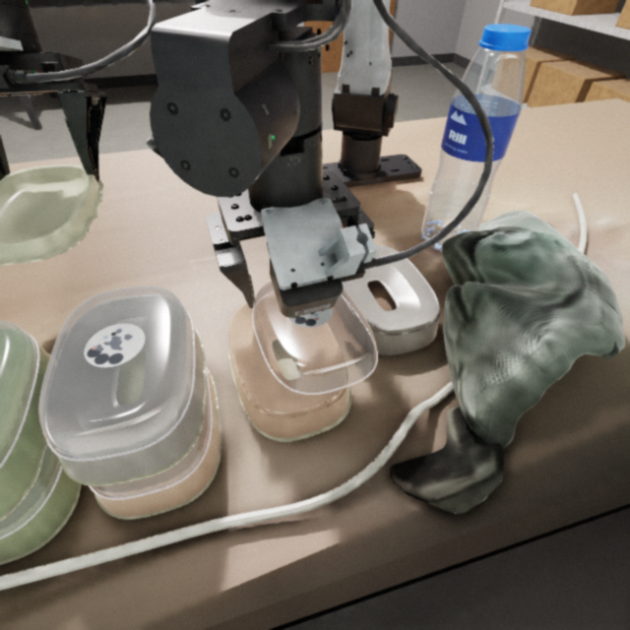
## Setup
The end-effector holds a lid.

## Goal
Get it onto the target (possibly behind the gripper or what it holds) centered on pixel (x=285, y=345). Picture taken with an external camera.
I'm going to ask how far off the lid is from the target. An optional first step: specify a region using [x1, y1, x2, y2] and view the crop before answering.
[180, 200, 460, 480]
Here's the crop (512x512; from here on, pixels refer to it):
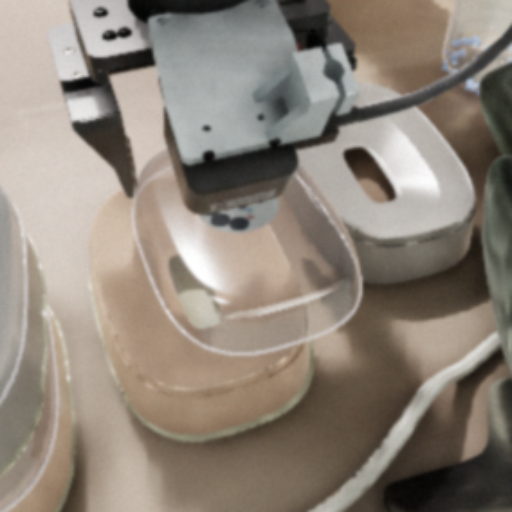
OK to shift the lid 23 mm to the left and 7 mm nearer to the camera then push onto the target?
Not yet. Tilt the lid's top 2 degrees to the right and 4 degrees nearer to the camera, pivoting on its bottom. Then make that move, and slide it straight on.
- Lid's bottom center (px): [240, 239]
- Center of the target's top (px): [192, 266]
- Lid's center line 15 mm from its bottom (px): [238, 216]
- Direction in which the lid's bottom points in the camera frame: [0.03, 0.75, 0.66]
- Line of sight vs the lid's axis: 46 degrees
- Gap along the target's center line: 10 mm
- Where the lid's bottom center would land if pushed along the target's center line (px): [240, 252]
